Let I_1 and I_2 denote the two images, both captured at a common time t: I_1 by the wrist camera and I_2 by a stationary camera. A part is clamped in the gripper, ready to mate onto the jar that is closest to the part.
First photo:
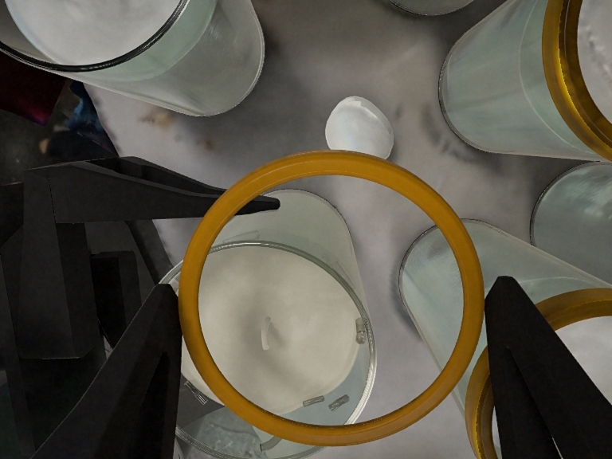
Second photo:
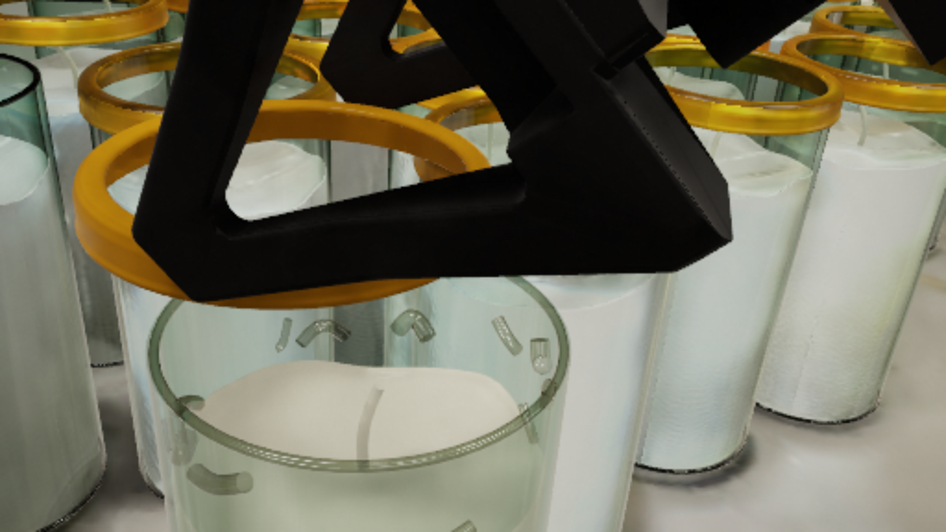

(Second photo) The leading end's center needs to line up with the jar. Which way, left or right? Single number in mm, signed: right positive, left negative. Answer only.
11.9

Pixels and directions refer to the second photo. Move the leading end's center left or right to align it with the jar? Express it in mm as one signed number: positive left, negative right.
-11.9

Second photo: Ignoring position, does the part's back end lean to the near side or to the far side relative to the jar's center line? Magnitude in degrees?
1 deg to the far side

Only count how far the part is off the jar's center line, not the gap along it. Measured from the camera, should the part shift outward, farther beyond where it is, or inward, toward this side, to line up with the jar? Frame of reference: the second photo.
Inward

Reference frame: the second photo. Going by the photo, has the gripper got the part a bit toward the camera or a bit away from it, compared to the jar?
A bit away from the camera, 27.7 mm.
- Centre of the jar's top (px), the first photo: (255, 358)
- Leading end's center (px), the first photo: (329, 297)
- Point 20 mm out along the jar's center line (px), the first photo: (243, 394)
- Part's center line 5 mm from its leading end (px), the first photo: (329, 303)
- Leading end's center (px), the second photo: (294, 206)
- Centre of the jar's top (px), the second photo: (364, 326)
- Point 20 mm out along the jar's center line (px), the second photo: (365, 219)
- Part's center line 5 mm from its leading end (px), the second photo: (293, 182)
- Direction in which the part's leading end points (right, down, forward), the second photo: [-0.06, 0.88, 0.47]
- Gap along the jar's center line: 9.2 mm
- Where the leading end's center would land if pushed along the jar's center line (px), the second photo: (296, 250)
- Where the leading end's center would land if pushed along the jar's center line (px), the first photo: (329, 287)

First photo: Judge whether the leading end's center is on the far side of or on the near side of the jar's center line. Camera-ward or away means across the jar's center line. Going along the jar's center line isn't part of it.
Near side
